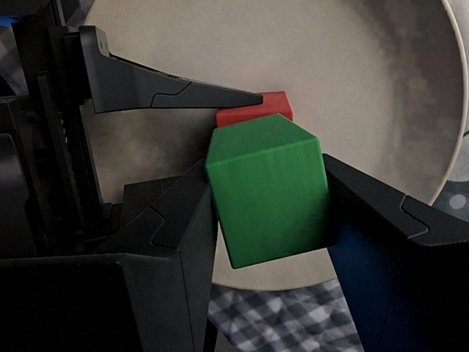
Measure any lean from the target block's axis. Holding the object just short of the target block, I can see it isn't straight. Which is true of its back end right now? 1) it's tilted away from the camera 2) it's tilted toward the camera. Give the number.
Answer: 2
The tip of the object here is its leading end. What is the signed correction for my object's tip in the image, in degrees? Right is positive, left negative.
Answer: 6°
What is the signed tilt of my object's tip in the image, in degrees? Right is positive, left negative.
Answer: -6°
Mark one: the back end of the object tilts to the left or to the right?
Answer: right
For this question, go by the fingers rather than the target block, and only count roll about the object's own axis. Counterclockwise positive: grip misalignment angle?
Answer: +11°
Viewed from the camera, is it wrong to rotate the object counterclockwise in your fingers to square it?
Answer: Yes
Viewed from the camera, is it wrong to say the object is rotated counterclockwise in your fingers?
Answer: No
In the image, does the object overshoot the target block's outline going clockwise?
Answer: No.
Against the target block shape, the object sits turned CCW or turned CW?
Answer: CCW
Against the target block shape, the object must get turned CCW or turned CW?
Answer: CW
